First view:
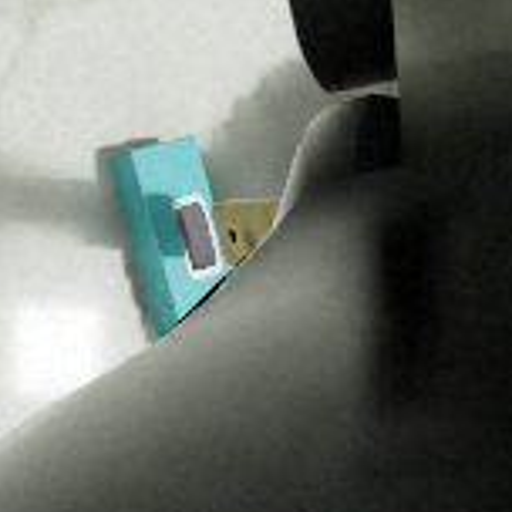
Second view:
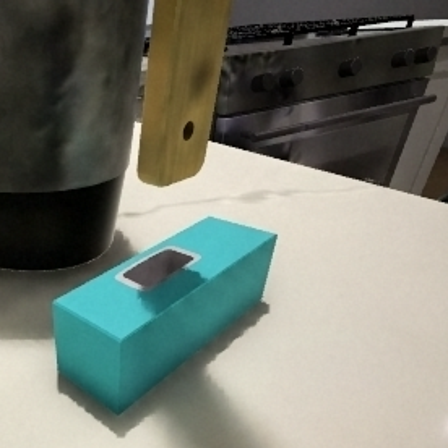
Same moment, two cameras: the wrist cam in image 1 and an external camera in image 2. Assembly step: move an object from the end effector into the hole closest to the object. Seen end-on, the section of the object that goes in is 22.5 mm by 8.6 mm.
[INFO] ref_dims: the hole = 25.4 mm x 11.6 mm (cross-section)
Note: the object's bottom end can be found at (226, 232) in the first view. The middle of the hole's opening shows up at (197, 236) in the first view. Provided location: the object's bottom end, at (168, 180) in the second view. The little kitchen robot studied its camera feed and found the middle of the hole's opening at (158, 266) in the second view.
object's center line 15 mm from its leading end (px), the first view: (244, 232)
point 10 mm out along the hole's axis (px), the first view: (207, 235)
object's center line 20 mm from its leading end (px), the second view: (178, 105)
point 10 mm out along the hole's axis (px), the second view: (160, 238)
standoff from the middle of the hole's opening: 29 mm
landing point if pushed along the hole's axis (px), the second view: (160, 268)
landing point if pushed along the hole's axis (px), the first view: (193, 235)

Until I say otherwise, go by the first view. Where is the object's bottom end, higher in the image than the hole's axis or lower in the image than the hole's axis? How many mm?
0 mm

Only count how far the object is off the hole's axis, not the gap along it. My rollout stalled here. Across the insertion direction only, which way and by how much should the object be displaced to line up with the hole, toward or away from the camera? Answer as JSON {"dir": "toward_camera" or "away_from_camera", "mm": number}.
{"dir": "away_from_camera", "mm": 2}

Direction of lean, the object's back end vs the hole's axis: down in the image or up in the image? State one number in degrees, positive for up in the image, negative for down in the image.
-3
